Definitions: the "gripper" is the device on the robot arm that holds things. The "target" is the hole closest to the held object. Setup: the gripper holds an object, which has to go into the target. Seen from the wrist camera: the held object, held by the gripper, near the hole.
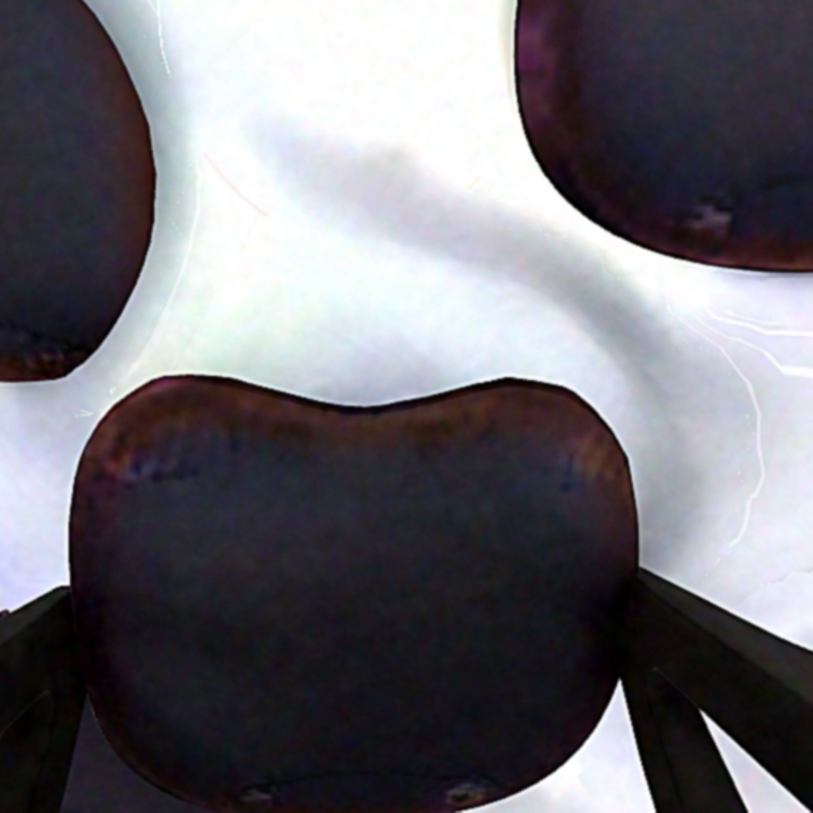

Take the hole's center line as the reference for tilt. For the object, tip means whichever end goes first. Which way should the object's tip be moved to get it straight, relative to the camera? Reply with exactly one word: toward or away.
toward

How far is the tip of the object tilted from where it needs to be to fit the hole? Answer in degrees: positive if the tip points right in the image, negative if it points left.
-10°

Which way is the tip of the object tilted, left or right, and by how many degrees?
Left, 10 degrees

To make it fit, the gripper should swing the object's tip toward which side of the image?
Right

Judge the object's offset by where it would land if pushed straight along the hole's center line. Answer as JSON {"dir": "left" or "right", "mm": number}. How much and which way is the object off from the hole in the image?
{"dir": "left", "mm": 12}
